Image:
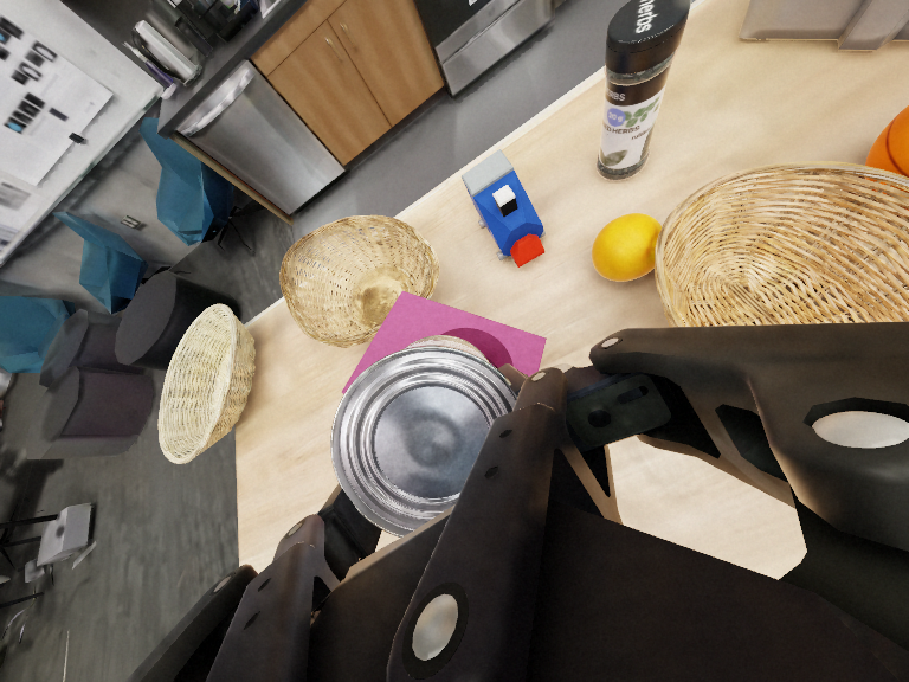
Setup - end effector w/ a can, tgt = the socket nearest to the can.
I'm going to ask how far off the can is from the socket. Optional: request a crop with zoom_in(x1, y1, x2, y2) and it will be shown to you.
zoom_in(220, 230, 570, 580)
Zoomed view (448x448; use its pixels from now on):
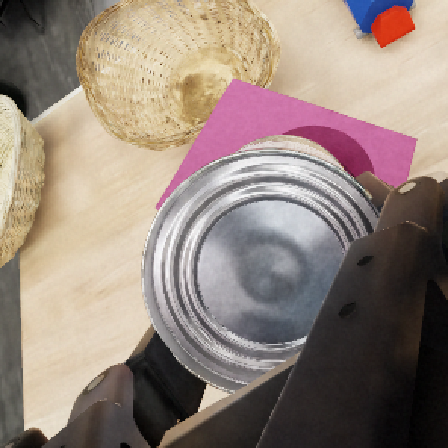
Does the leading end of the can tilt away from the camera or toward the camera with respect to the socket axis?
Away
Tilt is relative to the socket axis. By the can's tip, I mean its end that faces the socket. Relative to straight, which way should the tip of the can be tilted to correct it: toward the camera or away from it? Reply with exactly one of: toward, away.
toward
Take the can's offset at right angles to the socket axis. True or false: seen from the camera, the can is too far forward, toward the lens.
True
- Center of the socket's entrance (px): (316, 176)
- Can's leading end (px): (282, 204)
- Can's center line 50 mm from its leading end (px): (276, 243)
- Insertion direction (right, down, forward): [-0.03, 0.48, 0.88]
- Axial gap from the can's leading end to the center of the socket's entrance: 29 mm
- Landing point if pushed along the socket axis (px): (283, 222)
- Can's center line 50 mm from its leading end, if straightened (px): (281, 158)
